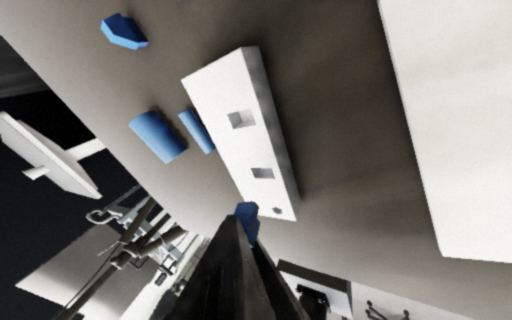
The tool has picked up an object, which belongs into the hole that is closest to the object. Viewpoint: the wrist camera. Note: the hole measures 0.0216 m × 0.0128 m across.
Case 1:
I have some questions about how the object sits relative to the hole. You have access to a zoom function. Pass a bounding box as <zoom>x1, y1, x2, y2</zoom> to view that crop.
<zoom>220, 140, 320, 240</zoom>
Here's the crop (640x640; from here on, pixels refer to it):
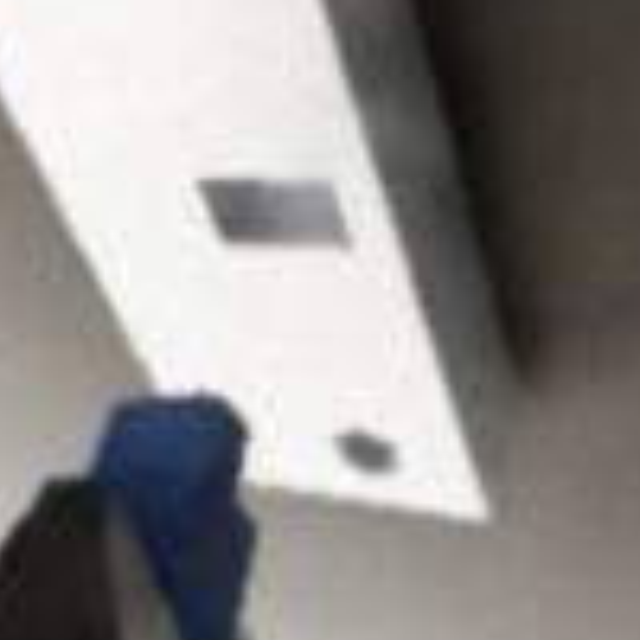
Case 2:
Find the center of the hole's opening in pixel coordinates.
(272, 213)
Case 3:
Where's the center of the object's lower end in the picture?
(175, 416)
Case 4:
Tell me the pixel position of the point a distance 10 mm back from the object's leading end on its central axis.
(150, 497)
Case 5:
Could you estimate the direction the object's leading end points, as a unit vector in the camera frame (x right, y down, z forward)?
[0.22, -0.65, 0.73]
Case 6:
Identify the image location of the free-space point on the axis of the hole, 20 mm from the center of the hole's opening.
(214, 313)
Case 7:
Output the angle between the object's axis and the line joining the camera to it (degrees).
60°
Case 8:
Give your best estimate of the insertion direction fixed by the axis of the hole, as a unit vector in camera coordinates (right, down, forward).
[0.40, -0.57, 0.72]
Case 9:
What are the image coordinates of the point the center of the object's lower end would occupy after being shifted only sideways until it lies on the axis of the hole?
(159, 409)
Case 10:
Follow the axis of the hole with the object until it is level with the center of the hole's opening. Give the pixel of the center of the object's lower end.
(286, 219)
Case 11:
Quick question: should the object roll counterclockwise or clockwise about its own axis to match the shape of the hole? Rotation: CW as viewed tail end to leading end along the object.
clockwise
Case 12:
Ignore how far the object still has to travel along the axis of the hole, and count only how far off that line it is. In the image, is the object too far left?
No
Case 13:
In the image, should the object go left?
Yes
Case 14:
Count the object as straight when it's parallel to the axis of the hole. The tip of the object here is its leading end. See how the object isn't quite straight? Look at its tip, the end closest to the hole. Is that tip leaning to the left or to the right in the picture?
Left
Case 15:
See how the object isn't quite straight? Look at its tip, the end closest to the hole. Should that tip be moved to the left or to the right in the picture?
Right
